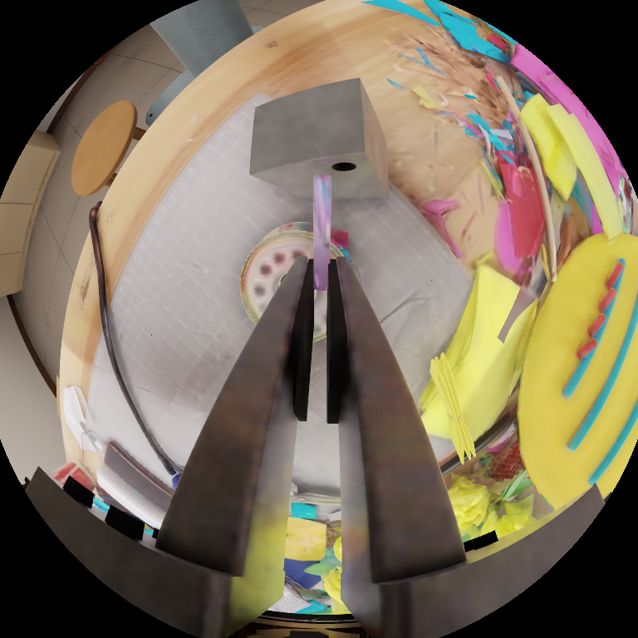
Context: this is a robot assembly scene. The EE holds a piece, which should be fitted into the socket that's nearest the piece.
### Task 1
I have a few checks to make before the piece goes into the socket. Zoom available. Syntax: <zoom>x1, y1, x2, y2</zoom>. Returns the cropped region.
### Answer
<zoom>260, 120, 410, 270</zoom>
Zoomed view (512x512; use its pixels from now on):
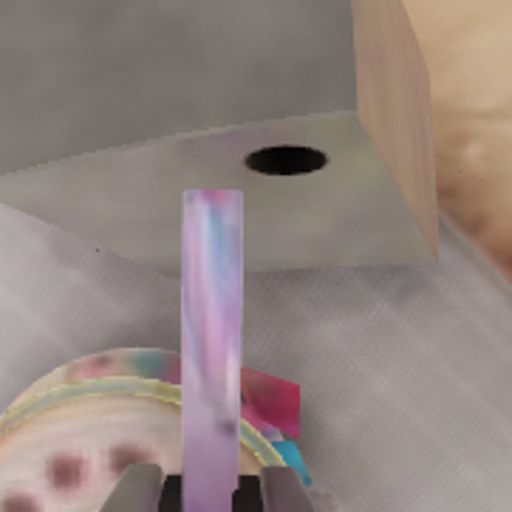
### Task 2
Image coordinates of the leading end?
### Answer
(213, 190)
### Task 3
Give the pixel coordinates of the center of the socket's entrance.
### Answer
(286, 161)
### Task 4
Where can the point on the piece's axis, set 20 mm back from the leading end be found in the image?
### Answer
(211, 385)
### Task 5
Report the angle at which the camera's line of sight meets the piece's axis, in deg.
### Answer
82.9
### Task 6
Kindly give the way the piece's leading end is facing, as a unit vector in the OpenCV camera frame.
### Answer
[0.01, -0.88, -0.47]
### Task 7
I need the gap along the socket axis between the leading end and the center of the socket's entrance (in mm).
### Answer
4.4
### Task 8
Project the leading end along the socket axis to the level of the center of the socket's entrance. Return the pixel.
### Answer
(213, 151)
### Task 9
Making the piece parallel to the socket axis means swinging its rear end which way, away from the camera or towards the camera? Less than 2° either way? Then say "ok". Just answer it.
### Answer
towards
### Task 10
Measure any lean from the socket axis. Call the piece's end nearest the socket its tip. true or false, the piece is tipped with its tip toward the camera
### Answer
true
